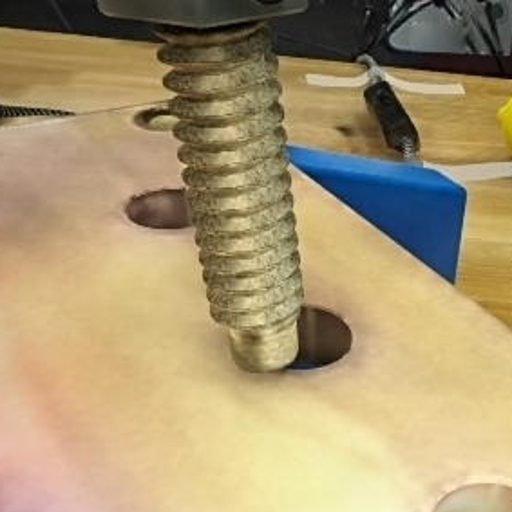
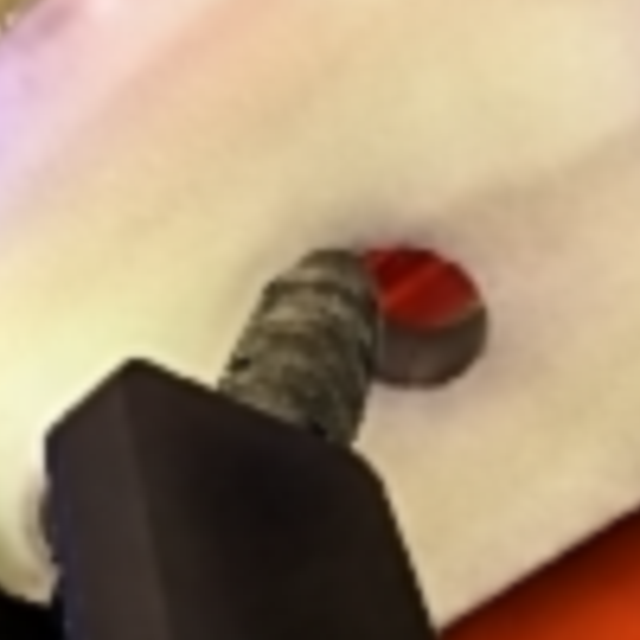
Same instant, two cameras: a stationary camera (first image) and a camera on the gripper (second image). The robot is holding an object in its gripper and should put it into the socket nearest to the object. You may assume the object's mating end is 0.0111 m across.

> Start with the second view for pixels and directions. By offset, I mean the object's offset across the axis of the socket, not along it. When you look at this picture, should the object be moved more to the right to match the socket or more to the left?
right
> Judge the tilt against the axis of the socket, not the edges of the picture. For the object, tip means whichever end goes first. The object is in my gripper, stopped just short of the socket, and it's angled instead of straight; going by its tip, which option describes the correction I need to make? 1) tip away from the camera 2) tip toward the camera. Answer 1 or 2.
2
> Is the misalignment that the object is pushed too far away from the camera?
No
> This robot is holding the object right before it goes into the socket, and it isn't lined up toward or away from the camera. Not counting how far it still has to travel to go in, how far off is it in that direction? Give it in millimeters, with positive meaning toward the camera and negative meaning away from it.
+1.2 mm
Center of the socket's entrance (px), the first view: (299, 334)
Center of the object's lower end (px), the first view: (265, 356)
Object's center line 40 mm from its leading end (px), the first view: (211, 18)
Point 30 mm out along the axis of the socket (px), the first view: (294, 117)
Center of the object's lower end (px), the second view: (335, 288)
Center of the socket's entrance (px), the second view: (407, 320)
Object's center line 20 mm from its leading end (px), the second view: (290, 400)
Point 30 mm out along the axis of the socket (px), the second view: (343, 539)
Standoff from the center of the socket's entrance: 0.9 mm
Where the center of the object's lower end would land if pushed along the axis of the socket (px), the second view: (336, 283)
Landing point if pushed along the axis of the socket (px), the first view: (266, 361)
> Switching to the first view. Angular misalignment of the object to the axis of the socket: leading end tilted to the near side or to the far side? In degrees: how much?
Near side, 2°
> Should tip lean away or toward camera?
away
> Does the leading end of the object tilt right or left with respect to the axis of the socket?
Right
